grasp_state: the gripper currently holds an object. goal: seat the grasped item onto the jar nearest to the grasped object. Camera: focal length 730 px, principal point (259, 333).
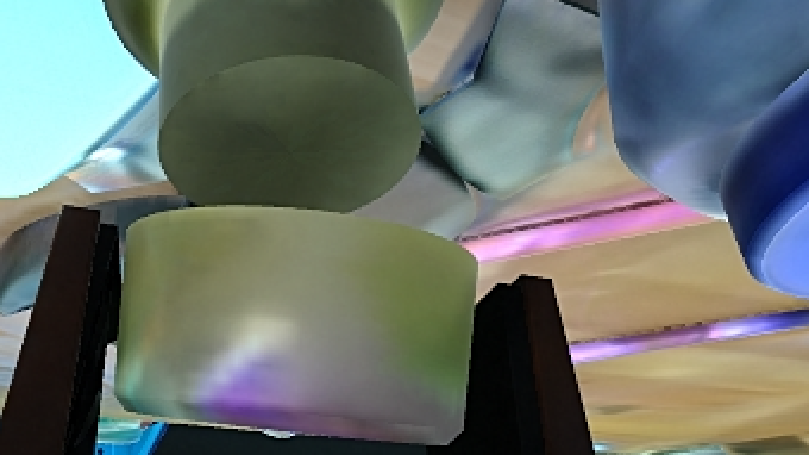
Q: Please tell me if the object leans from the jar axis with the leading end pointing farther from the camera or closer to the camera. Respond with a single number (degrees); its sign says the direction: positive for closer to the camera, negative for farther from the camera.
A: 18

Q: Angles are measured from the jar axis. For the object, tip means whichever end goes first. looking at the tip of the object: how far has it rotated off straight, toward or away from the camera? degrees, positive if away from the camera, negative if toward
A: -18°
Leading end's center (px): (299, 258)
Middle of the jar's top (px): (291, 153)
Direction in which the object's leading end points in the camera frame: [0.10, -0.99, 0.10]
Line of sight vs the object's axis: 78 degrees
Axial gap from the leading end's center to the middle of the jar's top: 18 mm
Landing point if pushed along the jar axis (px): (290, 153)
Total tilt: 21 degrees
